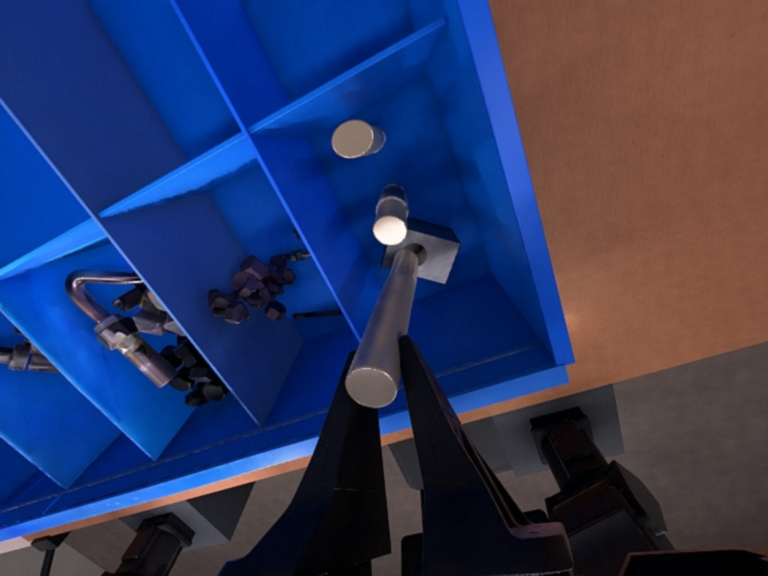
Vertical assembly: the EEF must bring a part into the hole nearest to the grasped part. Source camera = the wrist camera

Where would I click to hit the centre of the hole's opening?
(414, 255)

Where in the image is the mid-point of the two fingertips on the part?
(380, 347)

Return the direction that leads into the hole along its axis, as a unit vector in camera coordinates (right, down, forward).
[0.04, -0.42, 0.91]

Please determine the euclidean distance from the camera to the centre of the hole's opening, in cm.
24.6 cm

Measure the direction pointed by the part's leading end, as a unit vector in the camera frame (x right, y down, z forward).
[0.15, -0.40, 0.91]

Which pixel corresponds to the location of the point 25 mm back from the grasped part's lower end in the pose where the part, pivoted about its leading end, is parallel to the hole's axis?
(407, 272)

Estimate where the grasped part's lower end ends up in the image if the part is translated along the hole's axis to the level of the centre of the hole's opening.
(406, 256)

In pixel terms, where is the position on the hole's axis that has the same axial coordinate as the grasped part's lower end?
(414, 258)

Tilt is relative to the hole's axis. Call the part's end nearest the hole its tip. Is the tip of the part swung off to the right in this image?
Yes.

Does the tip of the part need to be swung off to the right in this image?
No.

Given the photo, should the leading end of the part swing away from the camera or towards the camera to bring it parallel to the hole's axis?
towards

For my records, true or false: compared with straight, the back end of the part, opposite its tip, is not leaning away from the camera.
True

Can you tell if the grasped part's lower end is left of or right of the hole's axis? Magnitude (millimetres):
6.4 mm left
